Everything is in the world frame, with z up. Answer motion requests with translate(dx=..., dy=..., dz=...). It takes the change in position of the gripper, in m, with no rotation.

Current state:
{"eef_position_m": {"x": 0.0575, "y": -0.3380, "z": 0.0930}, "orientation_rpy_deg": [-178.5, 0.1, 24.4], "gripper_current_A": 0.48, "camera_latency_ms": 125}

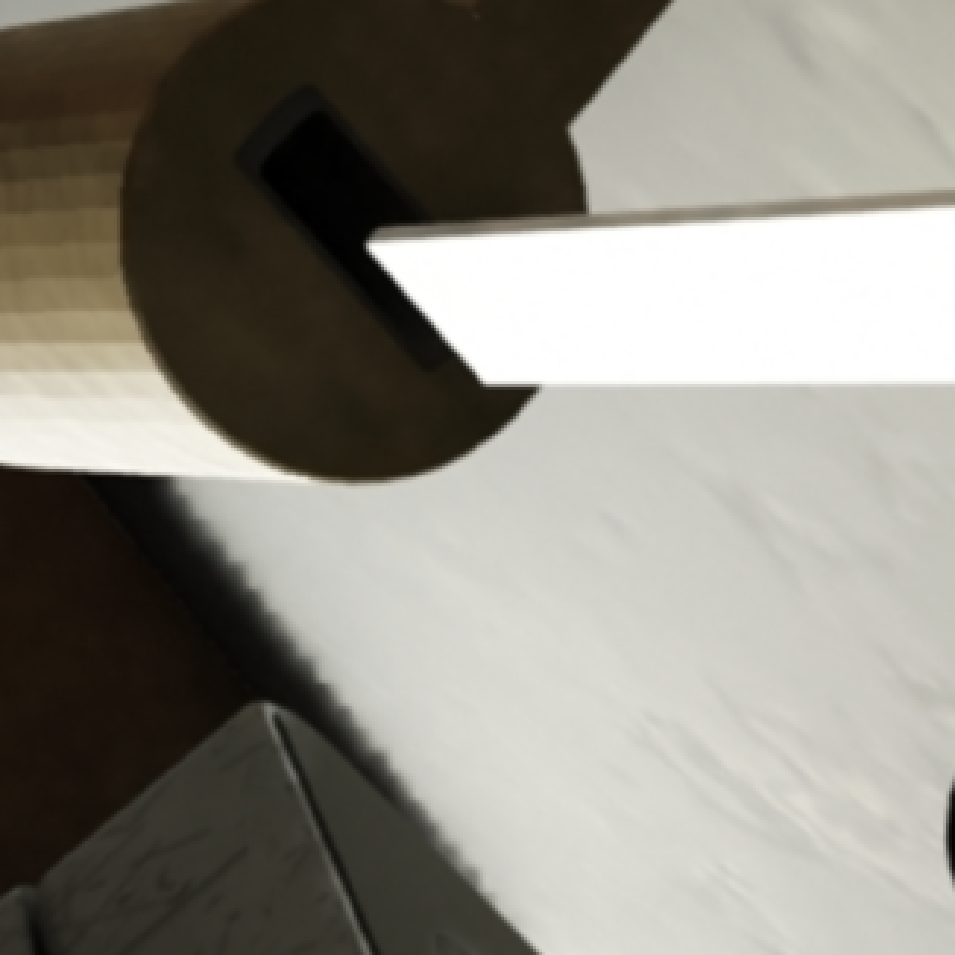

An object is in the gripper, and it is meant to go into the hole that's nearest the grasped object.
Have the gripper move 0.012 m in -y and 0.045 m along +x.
translate(dx=0.0450, dy=-0.0120, dz=0.0000)

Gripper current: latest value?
0.48 A
